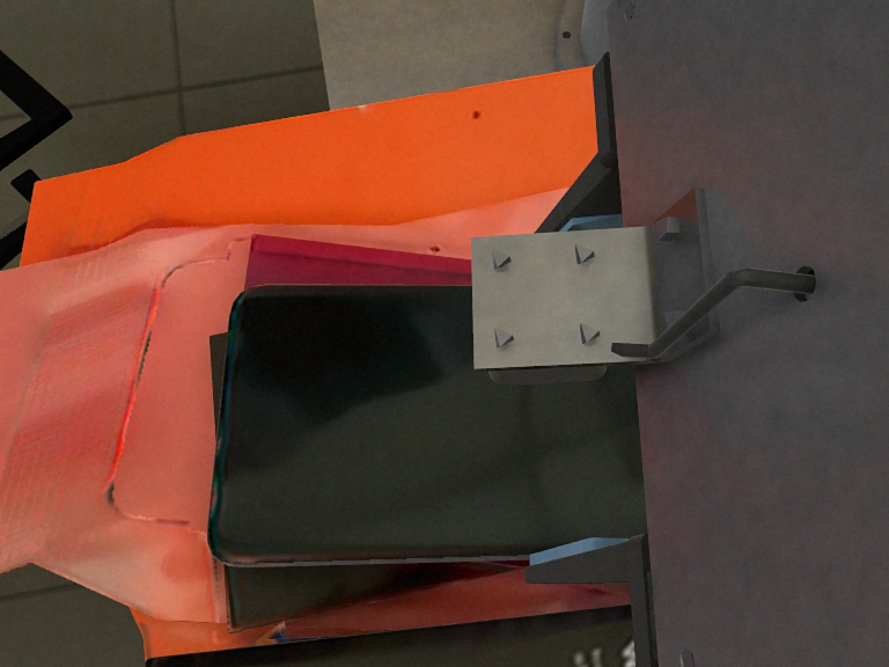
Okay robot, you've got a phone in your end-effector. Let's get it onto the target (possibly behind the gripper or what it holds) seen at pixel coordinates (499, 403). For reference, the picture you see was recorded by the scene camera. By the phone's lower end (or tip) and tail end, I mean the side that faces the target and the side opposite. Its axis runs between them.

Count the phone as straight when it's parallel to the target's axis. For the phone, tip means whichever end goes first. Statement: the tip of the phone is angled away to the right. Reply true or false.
true
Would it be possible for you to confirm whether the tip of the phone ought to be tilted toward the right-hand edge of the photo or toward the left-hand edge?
It ought to be tilted toward the left-hand edge.
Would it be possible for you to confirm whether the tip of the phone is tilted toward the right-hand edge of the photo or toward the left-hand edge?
It is tilted toward the right-hand edge.
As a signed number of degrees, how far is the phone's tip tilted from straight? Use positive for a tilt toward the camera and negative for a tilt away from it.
-2°
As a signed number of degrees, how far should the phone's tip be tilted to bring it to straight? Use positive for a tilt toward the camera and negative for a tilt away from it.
+2°
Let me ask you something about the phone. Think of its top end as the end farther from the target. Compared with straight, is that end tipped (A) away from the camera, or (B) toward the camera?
B
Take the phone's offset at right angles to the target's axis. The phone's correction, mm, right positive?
1.4 mm
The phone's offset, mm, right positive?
-1.4 mm
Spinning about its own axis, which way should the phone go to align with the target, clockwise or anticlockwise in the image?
It should go clockwise.
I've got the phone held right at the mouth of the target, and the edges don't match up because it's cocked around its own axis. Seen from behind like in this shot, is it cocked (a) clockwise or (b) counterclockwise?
b
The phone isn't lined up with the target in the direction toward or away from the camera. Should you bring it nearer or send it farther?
Farther
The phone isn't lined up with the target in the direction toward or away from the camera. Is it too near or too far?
Too near
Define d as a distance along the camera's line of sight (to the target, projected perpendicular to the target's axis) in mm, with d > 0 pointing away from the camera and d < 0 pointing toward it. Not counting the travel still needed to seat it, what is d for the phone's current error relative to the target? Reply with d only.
-8.9
